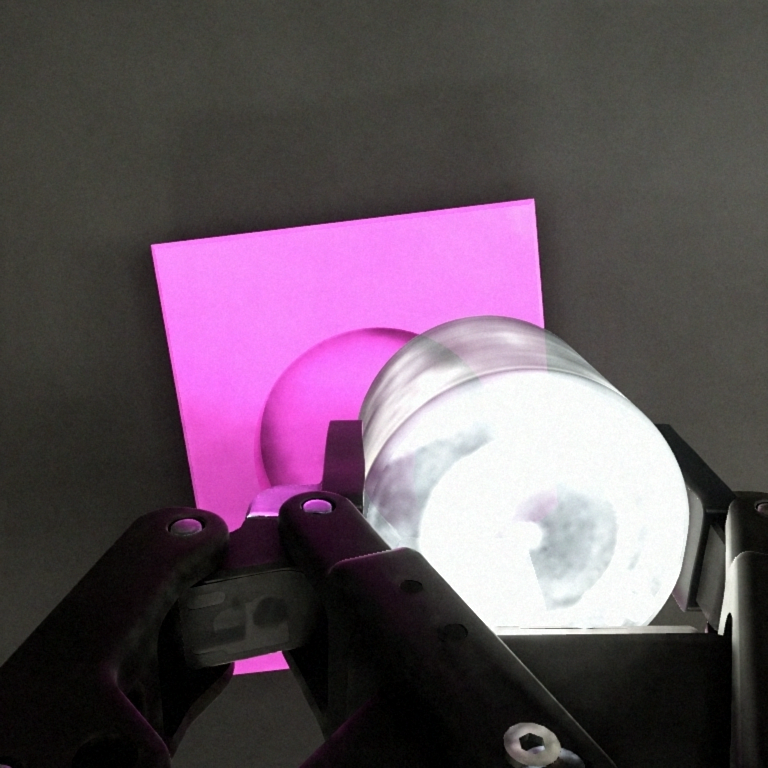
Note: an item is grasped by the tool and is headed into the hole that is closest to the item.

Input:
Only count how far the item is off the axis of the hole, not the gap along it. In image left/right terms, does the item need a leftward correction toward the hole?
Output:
Yes
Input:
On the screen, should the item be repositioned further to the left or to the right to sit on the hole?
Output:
It should be repositioned further to the left.
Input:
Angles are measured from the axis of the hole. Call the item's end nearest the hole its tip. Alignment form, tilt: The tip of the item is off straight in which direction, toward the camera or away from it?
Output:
The tip is off straight by 4° toward the camera.
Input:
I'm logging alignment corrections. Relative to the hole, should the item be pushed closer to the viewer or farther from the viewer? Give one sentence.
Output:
It should be pushed farther from the viewer.
